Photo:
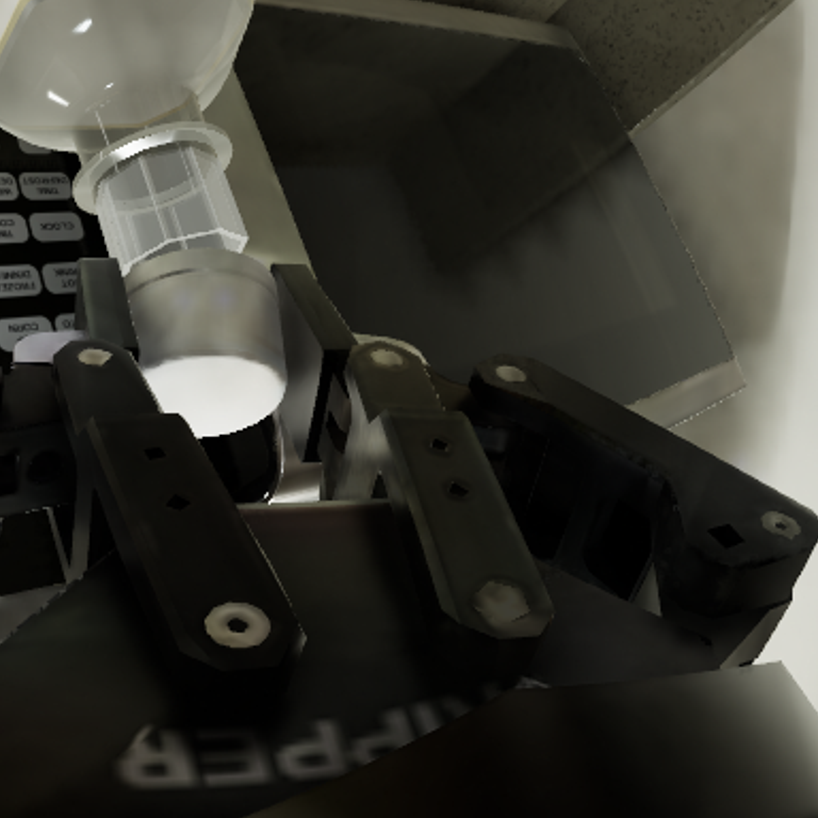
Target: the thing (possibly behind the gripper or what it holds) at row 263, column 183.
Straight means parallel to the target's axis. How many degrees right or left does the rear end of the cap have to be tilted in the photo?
9° right.

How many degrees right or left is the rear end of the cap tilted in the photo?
9° left.

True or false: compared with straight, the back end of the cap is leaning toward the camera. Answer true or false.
true

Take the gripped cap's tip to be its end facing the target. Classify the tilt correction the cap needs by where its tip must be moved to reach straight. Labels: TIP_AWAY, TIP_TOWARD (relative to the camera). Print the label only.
TIP_TOWARD
